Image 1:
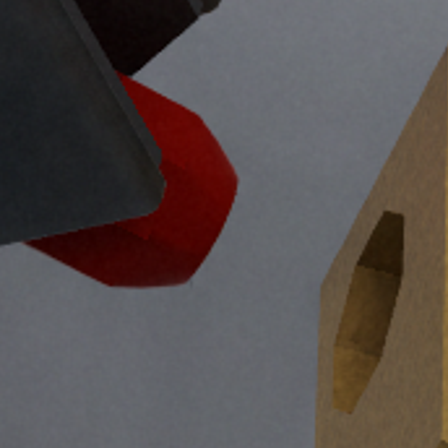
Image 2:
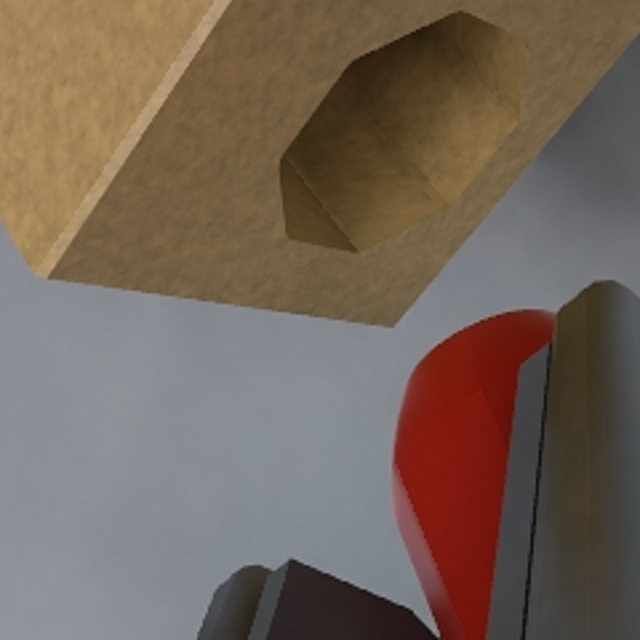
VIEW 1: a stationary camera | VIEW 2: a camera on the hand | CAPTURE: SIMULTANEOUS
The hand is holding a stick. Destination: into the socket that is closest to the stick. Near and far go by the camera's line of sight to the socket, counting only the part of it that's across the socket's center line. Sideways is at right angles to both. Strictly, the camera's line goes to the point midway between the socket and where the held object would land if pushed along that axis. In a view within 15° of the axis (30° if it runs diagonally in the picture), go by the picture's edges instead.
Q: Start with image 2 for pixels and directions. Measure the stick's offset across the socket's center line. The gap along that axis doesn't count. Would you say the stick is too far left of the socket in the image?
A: Yes
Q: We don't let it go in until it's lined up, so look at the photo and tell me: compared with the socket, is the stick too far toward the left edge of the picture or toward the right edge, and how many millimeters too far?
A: Toward the left edge, 4.7 mm
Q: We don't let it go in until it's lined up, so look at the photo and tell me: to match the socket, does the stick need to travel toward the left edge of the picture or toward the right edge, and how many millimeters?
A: Toward the right edge, 4.7 mm
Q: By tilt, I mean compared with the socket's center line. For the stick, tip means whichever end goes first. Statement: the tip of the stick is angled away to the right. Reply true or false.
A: true
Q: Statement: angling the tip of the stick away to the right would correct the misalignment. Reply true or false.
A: false
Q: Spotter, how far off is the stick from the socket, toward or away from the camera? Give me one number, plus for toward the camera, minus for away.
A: -2.4 mm
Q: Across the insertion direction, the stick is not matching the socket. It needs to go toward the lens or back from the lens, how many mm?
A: Toward the lens, 2.4 mm.
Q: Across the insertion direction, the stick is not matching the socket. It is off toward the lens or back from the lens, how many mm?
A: Back from the lens, 2.4 mm.
